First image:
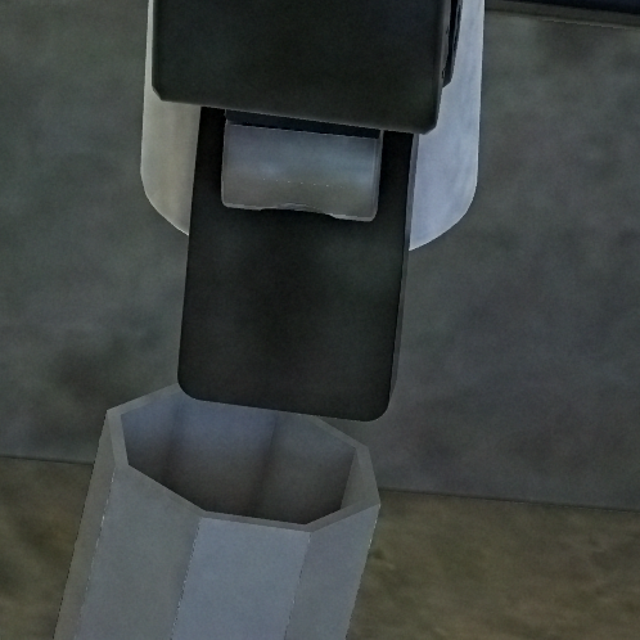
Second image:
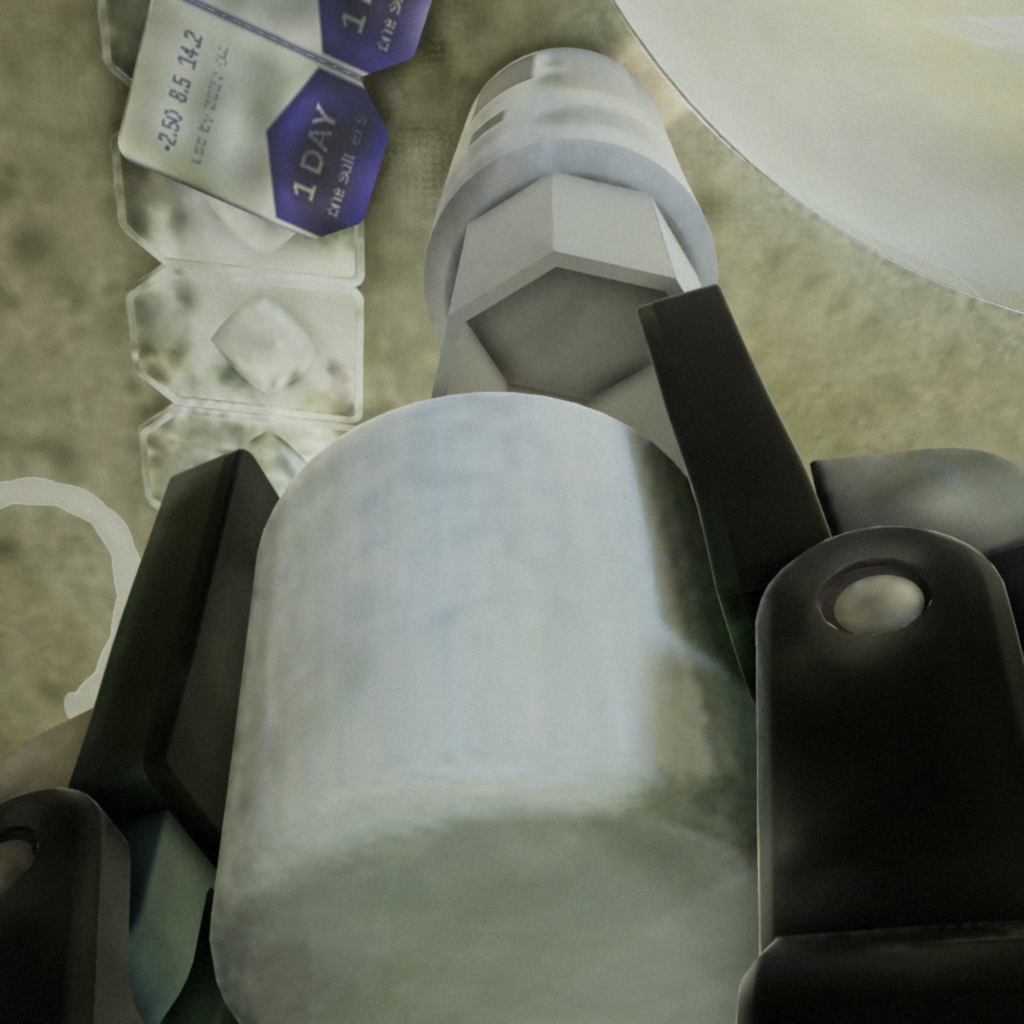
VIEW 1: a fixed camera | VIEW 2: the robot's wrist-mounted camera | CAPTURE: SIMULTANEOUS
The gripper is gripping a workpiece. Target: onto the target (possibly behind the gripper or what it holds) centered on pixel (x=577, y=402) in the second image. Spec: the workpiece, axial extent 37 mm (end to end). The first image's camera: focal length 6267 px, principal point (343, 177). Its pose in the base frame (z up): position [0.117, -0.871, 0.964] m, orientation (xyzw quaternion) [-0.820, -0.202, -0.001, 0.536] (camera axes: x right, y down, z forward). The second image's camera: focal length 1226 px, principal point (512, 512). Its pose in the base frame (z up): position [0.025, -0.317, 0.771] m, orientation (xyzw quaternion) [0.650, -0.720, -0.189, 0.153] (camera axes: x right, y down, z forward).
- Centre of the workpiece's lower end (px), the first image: (307, 195)
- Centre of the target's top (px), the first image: (243, 455)
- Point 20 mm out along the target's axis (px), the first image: (284, 287)
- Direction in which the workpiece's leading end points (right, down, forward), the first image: [-0.05, 0.90, 0.44]
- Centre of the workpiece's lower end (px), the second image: (486, 566)
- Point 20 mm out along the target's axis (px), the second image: (582, 496)
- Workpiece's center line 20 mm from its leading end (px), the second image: (497, 758)
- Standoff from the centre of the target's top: 27 mm
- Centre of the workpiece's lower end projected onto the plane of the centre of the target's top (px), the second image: (498, 427)
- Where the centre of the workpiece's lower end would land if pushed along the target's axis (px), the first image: (252, 420)

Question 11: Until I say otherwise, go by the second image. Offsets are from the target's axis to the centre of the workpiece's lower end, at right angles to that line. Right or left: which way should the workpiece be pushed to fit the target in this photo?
It should be pushed to the right.

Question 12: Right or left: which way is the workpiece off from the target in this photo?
It's off to the left.

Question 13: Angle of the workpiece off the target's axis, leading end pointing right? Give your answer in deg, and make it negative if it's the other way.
-4

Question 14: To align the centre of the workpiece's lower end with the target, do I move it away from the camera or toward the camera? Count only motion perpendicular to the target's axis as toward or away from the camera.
Toward

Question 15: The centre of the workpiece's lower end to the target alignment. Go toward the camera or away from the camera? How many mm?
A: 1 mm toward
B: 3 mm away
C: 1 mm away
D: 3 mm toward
D

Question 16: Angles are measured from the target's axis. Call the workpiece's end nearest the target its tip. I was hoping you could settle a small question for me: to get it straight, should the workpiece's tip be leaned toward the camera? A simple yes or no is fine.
No

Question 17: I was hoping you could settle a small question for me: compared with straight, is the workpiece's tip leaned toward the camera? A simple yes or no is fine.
Yes
